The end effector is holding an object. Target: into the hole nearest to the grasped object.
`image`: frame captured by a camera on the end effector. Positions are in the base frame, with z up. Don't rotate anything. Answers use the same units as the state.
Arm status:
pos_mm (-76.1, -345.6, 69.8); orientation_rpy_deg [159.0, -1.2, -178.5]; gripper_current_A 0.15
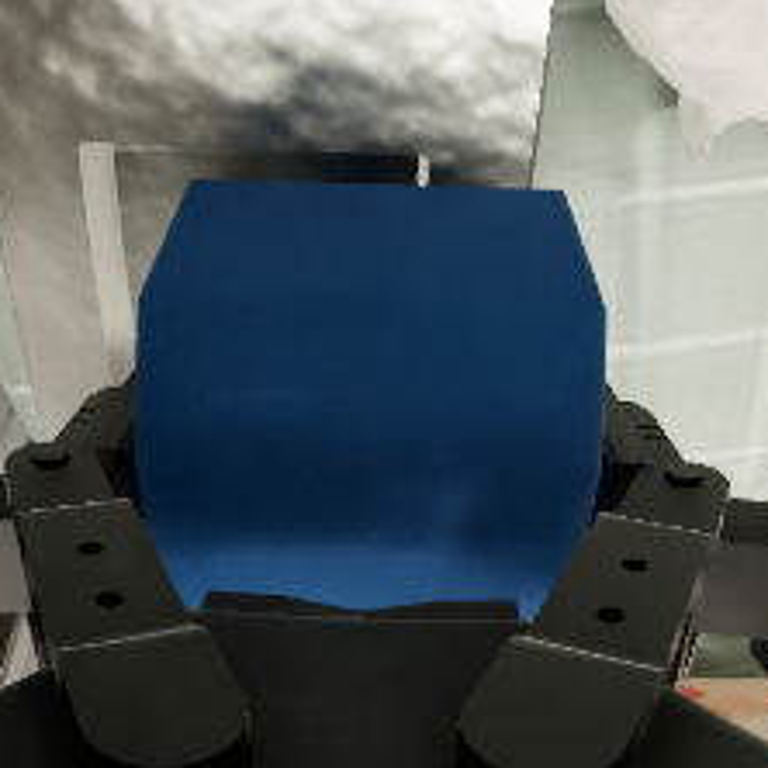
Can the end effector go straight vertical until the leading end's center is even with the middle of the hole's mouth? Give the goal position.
(-76.1, -345.6, 50.4)

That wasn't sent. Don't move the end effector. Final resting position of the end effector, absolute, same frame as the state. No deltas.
(-76.1, -345.6, 69.8)

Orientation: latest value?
[159.0, -1.2, -178.5]
